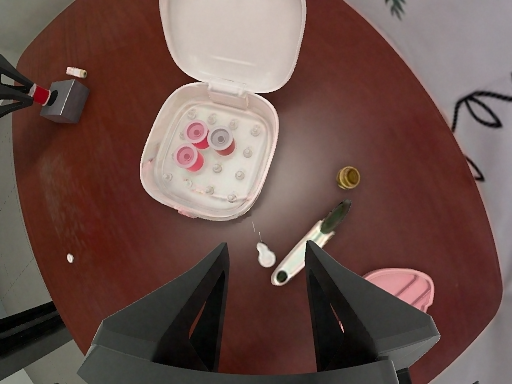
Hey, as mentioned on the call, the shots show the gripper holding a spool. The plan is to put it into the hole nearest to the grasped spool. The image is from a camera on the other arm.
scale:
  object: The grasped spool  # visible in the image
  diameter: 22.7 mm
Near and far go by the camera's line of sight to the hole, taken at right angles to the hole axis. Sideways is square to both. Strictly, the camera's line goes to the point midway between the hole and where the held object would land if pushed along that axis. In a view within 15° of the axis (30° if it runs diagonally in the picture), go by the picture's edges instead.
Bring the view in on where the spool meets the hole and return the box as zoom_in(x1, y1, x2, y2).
zoom_in(10, 50, 110, 150)
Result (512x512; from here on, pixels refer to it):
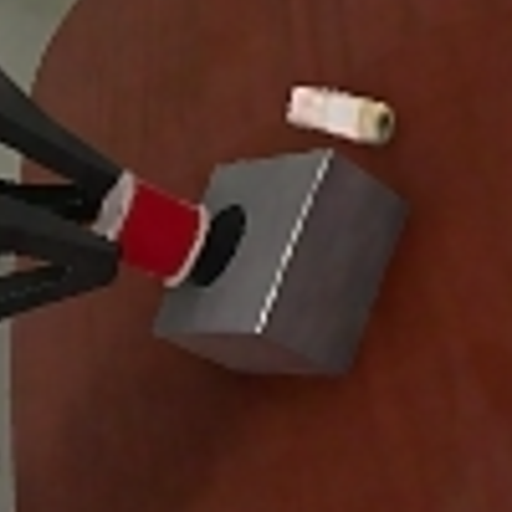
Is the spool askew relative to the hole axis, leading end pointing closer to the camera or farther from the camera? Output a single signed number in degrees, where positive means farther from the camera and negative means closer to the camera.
-7
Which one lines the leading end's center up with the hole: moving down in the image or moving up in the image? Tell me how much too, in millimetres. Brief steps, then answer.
Leading end at (188, 246), hole at (217, 245)
Gap along the axis ≈ 8.1 mm
Pushed straight in, it lands at (208, 257)
Its miss has a component of 14.4 px down in the image
Scale that way ≈ 3.75 px/mm
Offset = 14.4 / 3.75 = 3.8 mm
Answer: Up, 3.8 mm
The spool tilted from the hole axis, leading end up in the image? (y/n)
Yes
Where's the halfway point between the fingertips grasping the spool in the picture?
(126, 231)
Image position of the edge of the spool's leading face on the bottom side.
(170, 286)
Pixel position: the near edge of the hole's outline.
(234, 255)
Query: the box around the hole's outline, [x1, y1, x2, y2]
[190, 203, 245, 288]
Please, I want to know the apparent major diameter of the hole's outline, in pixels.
93 px
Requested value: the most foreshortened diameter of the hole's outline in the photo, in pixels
38 px
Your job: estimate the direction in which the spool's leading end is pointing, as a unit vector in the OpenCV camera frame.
[0.20, 0.07, 0.98]
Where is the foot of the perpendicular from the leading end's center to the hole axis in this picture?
(197, 234)
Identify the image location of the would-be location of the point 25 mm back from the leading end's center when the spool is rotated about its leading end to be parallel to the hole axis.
(124, 211)
